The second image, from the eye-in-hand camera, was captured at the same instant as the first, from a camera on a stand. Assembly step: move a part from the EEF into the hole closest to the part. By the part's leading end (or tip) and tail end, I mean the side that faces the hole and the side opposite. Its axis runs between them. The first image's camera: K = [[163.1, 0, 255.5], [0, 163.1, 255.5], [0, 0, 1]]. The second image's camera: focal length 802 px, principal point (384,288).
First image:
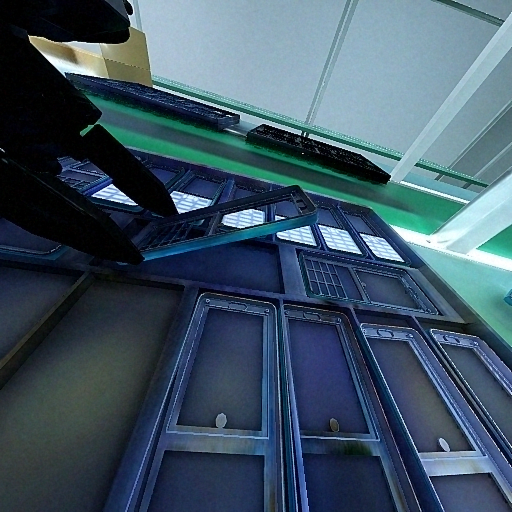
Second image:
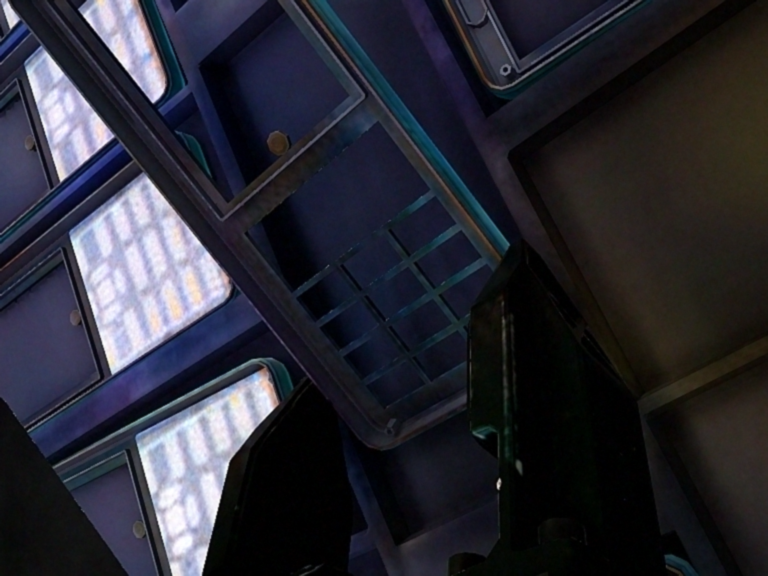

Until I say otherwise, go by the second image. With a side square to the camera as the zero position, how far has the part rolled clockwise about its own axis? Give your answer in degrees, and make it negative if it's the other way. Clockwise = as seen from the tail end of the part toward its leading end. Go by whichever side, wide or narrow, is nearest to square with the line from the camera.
-11
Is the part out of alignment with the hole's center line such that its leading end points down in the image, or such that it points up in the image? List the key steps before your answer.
Leading end at (288,151)
10 mm back along its center line: (265,163)
If it were straight, that would be at (257,141)
The difference has a component of 19.6 px down in the image
At about 5.09 px/mm, that's 19.6 / 5.09 = 3.9 mm
Its tail end leans asin(3.9 / 10) = 23° that way, so its leading end points up in the image
Answer: Up
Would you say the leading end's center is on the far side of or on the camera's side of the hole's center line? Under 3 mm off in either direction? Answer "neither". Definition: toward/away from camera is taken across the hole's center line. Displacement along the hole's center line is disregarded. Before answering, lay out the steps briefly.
The second image: leading end at (288,151), hole at (374,219)
The first image: leading end at (217,226), hole at (203,252)
Let g be the gap along the axis, d the offset away from the second image's camera, and s the offset downward in the second image
s ≈ -8.8 mm
In the second image it looks 20.9 mm out along the axis: 0.53 g + 0.85 d + 0.04 s = 20.9
In the first image it looks 9.5 mm across the axis (right is positive): 0.86 d - 0.5 s = 9.5
Solving: g = 30.6 mm, d = 5.9 mm
Answer: Far side
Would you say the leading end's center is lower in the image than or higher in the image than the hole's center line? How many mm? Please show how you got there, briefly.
Leading end at (288,151), hole at (374,219)
Gap along the axis ≈ 30.9 mm
Pushed straight in, it lands at (365,177)
Its miss has a component of 37.0 px up in the image
Scale that way ≈ 4.18 px/mm
Offset = 37.0 / 4.18 = 8.9 mm
Answer: Higher, 8.9 mm
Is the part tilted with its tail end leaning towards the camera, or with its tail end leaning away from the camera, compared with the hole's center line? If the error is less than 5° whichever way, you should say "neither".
Towards
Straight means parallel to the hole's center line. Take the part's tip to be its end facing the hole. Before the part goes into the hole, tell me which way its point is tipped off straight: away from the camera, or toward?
Away
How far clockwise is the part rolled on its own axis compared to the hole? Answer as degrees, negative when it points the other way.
-1
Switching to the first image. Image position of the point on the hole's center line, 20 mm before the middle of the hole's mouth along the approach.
(204,234)
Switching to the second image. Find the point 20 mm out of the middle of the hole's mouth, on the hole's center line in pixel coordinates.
(327,206)
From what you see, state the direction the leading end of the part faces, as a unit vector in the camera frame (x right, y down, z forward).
[0.35, -0.39, 0.85]
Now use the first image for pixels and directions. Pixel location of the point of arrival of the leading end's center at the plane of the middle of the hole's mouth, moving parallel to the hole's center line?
(215,256)
